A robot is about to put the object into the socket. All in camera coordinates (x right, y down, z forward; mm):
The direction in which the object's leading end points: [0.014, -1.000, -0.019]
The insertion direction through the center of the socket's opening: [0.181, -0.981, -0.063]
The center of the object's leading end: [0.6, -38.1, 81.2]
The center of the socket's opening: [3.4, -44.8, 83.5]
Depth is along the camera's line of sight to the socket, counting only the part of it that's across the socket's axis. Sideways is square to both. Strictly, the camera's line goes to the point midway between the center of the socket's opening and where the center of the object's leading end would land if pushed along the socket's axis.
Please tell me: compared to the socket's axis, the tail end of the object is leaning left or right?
right

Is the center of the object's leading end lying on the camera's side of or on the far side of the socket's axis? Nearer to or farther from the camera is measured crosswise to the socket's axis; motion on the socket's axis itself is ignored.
camera's side

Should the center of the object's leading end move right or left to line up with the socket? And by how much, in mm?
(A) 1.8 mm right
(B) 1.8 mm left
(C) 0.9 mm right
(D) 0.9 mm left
A

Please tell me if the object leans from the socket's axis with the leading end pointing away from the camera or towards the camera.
away
